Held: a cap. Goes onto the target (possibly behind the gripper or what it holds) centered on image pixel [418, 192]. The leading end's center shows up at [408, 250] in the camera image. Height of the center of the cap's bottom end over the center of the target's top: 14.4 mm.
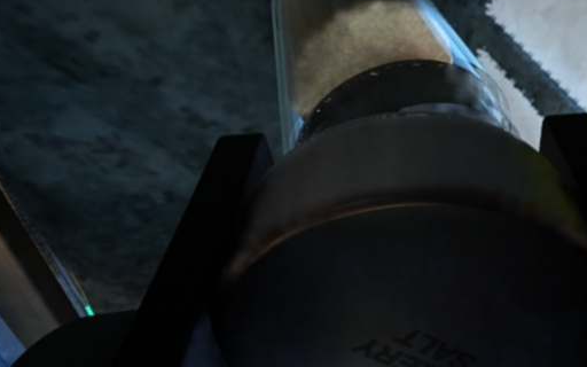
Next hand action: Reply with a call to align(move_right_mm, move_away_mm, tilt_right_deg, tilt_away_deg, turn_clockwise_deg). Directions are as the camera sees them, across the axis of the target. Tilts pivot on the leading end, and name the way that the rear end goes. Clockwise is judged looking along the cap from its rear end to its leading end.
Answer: align(4.5, 6.6, 11, 11, 0)
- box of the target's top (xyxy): [299, 96, 525, 266]
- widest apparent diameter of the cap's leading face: 333 px
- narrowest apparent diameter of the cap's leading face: 241 px
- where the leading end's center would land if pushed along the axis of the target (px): [384, 177]
